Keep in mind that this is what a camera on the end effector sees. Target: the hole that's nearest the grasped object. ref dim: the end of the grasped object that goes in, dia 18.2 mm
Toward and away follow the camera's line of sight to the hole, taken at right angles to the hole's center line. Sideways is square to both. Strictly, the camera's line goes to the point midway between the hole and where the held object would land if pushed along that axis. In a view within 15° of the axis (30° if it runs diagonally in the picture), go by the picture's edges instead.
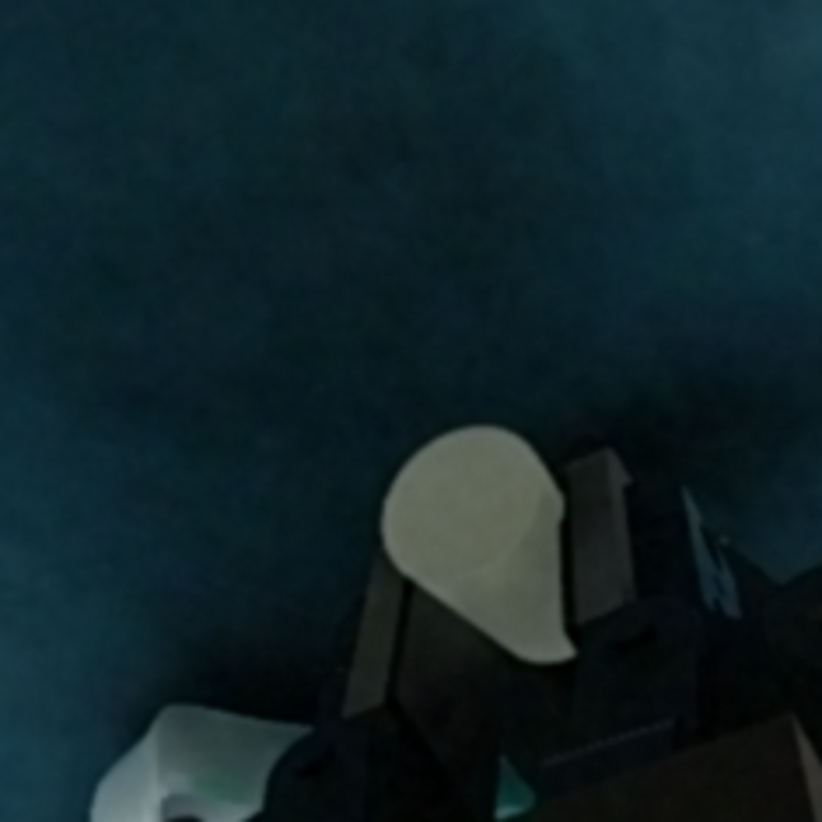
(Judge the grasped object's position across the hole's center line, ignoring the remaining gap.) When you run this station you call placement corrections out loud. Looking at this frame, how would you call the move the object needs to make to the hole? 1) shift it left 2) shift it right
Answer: 2
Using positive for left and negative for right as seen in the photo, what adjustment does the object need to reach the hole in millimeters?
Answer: -1 mm
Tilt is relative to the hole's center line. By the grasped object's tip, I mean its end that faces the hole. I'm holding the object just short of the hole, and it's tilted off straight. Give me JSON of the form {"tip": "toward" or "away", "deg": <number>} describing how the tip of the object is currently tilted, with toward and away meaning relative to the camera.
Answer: {"tip": "away", "deg": 4}
